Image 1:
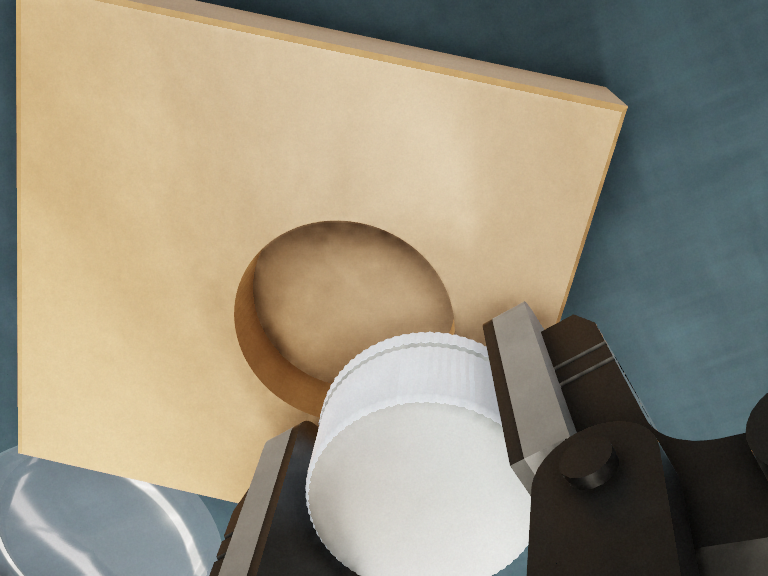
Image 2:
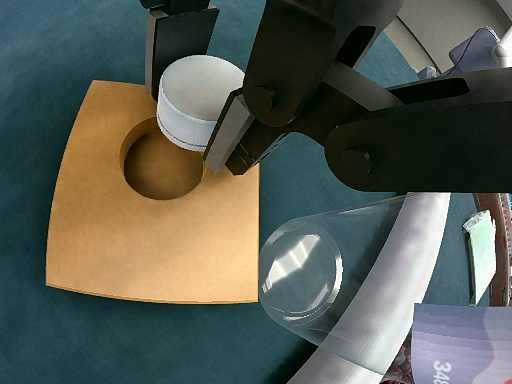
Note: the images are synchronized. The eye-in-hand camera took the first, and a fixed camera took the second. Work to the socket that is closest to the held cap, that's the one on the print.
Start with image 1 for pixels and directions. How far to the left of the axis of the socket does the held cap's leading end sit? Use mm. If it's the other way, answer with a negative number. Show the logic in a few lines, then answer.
Leading end at [427, 426], socket at [342, 326]
Gap along the axis ≈ 5.8 mm
Pushed straight in, it lands at [429, 406]
Its miss has a component of 102.1 px right
Scale that way ≈ 6.45 px/mm
Offset = 102.1 / 6.45 = 15.8 mm
Answer: -15.8
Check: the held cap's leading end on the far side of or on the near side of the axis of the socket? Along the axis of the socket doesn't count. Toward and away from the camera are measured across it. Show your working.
Image 1: leading end at [427, 426], socket at [342, 326]
Image 2: leading end at [199, 115], socket at [164, 154]
Let g be the gap along the axis, d the offset away from image 1's camera, and s the offset to the right in image 1
s ≈ 15.8 mm
In image 1 it looks 9.7 mm out along the axis: 0.46 g + 0.88 d - 0.13 s = 9.7
In image 2 it looks 12.1 mm across the axis (right is positive): 0.99 d + 0.11 s = 12.1
Solving: g = 5.5 mm, d = 10.5 mm
Answer: Far side
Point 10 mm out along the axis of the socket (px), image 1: [331, 357]
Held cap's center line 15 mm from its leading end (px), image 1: [429, 490]
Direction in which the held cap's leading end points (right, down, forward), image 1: [0.04, -0.39, 0.92]
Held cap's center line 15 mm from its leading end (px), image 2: [207, 88]
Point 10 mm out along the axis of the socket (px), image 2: [164, 142]
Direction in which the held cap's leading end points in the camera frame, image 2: [-0.39, 0.32, 0.87]
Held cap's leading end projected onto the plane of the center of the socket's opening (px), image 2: [196, 123]
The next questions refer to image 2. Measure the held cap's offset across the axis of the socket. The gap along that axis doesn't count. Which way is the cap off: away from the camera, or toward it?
away
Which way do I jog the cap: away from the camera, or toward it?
toward
